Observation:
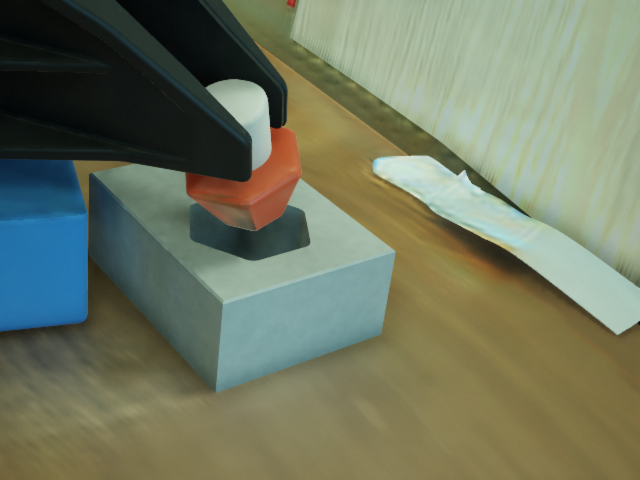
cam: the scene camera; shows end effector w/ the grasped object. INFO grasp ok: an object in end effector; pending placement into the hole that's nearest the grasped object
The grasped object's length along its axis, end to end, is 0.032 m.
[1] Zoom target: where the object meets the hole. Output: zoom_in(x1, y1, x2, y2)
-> zoom_in(80, 30, 350, 300)
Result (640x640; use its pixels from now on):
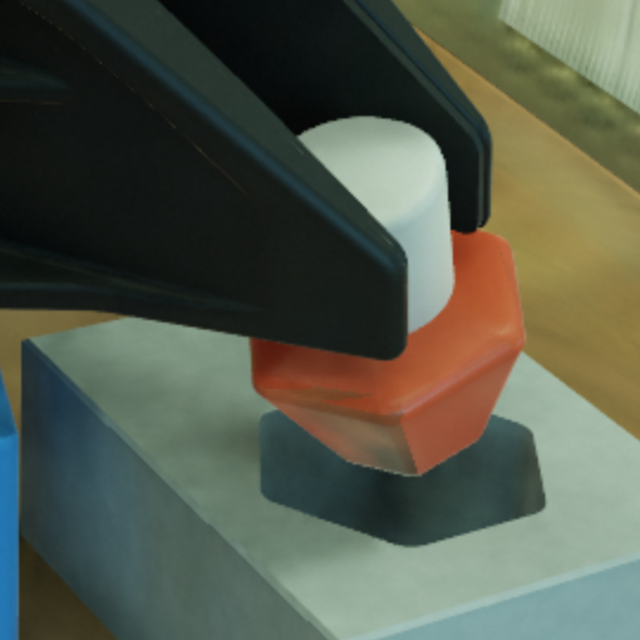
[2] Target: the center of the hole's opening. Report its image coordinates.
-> (400, 461)
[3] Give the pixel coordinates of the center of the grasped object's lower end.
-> (410, 423)
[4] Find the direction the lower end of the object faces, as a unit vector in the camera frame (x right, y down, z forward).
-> [0.13, 0.68, 0.72]
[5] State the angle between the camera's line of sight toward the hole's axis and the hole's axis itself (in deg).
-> 59°
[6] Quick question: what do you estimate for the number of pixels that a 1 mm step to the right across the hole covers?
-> 10.1
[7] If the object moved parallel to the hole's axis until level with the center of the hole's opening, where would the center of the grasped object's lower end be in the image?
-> (407, 463)
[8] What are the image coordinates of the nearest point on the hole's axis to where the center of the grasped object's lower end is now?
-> (404, 421)
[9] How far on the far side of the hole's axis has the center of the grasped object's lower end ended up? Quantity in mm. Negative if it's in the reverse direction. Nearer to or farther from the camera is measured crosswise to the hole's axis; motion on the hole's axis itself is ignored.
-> -0.3
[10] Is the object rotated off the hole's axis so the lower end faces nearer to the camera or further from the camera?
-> further
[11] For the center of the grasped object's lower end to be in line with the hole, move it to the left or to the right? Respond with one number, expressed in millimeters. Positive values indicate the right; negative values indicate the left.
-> -0.6
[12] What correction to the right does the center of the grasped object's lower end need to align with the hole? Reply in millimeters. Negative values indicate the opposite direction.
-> -0.6
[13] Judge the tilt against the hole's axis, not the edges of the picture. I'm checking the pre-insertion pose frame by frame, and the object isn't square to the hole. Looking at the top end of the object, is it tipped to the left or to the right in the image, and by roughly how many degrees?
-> To the left, about 14°
